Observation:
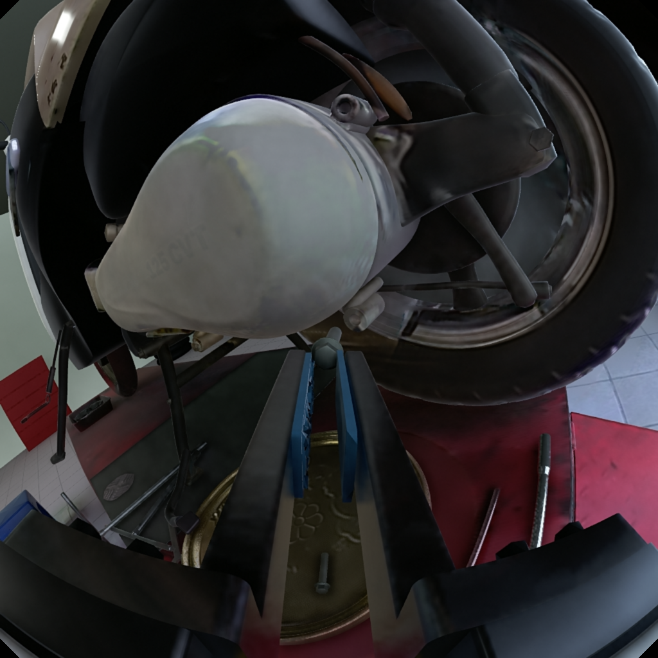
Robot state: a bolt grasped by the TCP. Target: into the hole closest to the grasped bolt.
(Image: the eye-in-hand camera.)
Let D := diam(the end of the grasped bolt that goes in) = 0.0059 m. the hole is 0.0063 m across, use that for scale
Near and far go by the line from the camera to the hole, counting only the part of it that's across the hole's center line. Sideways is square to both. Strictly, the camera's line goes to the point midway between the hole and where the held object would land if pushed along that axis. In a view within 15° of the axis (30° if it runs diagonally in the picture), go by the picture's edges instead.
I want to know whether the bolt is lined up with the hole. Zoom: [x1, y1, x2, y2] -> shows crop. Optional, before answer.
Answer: [280, 260, 400, 380]
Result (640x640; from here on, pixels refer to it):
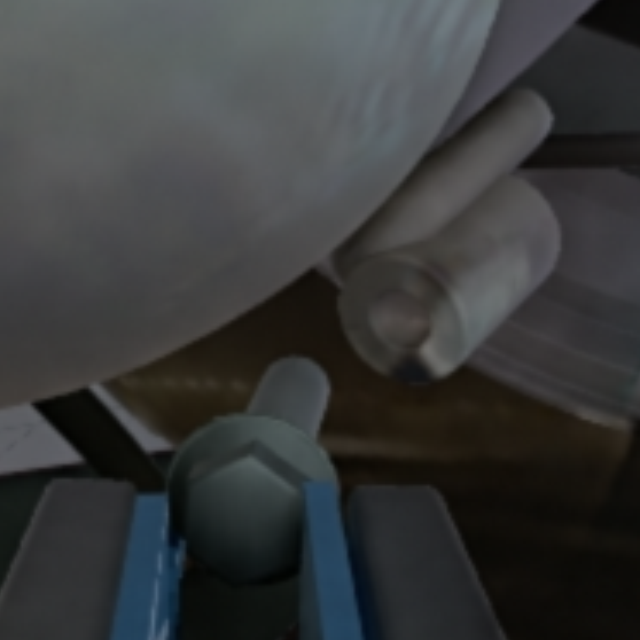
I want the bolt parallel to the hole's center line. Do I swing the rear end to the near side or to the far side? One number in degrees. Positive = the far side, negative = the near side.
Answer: 29.3
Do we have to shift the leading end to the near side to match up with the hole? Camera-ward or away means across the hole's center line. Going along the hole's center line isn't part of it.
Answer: No
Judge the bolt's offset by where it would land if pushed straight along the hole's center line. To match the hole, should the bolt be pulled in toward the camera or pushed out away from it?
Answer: Pushed out
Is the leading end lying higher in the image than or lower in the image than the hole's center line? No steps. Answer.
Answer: Higher
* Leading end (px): [295, 387]
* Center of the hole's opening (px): [400, 321]
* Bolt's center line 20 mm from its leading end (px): [272, 445]
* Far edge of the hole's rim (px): [381, 338]
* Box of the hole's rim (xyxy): [372, 293, 428, 349]
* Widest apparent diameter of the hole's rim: 62 px
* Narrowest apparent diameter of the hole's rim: 49 px
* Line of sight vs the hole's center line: 37.6 degrees
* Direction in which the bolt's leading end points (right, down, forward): [0.11, -0.21, 0.97]
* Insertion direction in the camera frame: [0.51, -0.44, 0.74]
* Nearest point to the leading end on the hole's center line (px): [260, 452]
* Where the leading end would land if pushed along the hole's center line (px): [435, 260]
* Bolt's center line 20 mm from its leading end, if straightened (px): [170, 500]
